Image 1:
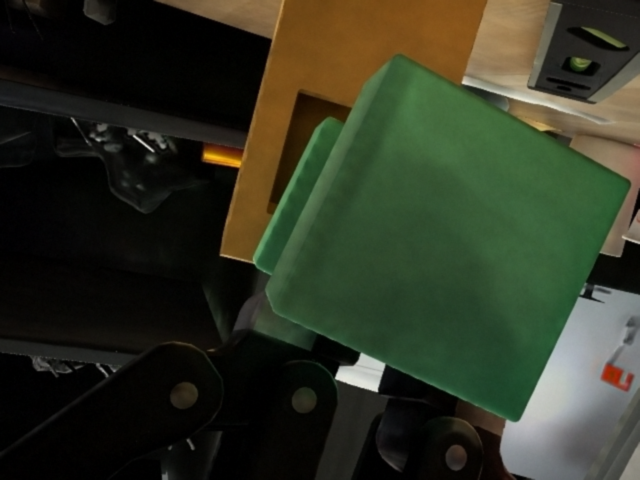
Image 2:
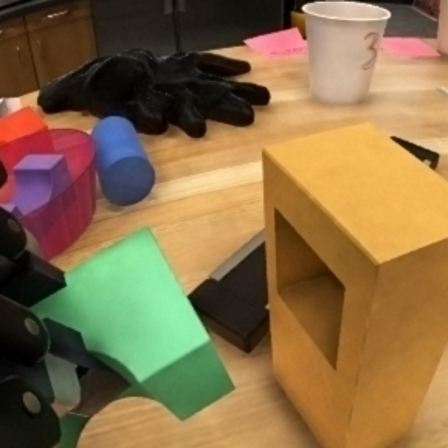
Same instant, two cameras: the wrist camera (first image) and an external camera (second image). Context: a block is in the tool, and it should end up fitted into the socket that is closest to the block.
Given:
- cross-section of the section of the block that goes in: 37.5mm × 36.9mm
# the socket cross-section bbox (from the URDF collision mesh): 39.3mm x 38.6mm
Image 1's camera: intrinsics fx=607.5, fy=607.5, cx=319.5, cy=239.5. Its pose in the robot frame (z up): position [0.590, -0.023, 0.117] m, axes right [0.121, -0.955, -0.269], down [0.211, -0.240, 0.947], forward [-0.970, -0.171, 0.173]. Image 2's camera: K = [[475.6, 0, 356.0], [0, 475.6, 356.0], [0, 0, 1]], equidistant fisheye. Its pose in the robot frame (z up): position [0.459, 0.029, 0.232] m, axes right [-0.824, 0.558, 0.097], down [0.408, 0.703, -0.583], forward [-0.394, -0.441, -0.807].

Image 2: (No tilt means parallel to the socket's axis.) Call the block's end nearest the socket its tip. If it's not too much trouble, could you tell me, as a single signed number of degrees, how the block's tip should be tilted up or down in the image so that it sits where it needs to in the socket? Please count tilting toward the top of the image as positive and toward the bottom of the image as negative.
-6°
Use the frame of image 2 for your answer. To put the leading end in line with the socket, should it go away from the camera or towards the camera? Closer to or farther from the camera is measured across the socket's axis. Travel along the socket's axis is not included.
away
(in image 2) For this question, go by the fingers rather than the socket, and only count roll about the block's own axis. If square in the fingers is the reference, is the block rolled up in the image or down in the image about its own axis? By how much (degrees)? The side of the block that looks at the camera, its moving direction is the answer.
2° down
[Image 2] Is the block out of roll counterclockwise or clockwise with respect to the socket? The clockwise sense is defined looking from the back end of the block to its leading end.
clockwise
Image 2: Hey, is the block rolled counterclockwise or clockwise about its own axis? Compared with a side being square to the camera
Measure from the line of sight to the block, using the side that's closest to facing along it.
counterclockwise
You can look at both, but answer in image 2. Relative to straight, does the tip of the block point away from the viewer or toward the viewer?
toward
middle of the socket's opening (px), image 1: (344, 168)
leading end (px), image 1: (350, 225)
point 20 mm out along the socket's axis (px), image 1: (355, 175)
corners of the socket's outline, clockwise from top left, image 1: (299, 87), (422, 124), (386, 244), (265, 213)
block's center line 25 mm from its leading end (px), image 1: (374, 229)
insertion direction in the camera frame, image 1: [-0.12, -0.21, 0.97]
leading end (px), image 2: (193, 311)
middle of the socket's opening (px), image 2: (305, 290)
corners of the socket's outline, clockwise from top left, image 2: (274, 205), (345, 286), (335, 371), (277, 293)
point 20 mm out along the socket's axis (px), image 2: (246, 315)
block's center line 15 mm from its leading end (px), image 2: (144, 339)
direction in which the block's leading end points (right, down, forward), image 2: [0.82, -0.50, 0.27]
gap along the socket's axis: 35.2 mm
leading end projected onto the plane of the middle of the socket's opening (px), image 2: (307, 264)
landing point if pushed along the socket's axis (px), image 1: (331, 204)
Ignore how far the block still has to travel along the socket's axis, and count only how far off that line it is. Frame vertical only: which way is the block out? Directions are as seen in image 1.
Toward the bottom
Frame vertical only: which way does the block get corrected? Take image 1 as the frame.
Toward the top
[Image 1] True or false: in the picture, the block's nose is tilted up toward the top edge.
False
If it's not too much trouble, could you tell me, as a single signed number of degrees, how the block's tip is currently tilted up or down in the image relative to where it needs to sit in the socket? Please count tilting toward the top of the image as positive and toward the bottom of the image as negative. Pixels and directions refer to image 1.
-9°
